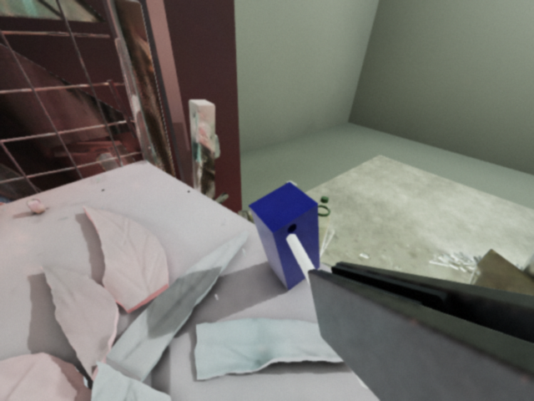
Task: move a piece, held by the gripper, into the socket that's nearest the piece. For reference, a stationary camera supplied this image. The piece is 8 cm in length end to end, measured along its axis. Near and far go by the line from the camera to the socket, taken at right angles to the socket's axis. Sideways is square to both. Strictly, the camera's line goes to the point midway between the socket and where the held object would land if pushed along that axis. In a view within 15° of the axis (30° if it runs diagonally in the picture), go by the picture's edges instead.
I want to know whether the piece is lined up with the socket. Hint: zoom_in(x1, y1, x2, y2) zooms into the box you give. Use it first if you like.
zoom_in(260, 200, 360, 300)
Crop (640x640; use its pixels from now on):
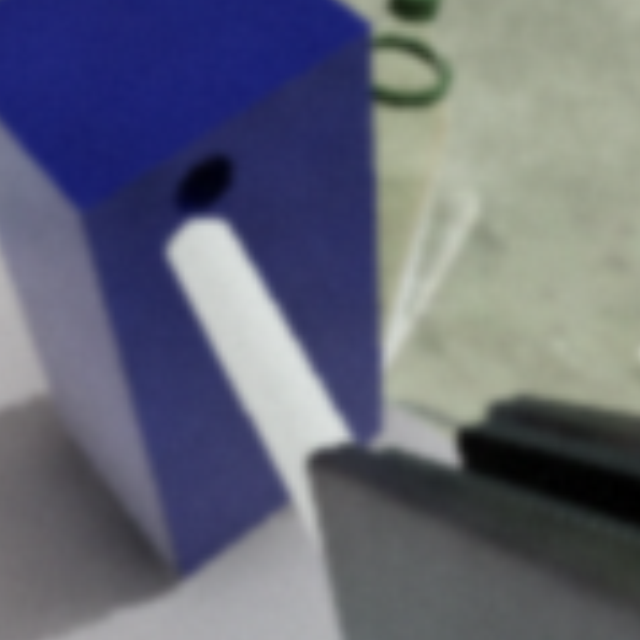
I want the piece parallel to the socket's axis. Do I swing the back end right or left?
right
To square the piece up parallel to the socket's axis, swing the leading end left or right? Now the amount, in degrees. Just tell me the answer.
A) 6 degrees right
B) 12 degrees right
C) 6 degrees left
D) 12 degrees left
D
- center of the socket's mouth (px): (204, 184)
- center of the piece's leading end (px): (193, 233)
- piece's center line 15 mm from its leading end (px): (255, 345)
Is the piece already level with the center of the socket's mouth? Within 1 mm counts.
no
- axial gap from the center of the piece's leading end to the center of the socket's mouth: 3.7 mm
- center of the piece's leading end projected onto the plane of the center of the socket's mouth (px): (172, 211)
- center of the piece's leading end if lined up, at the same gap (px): (226, 206)
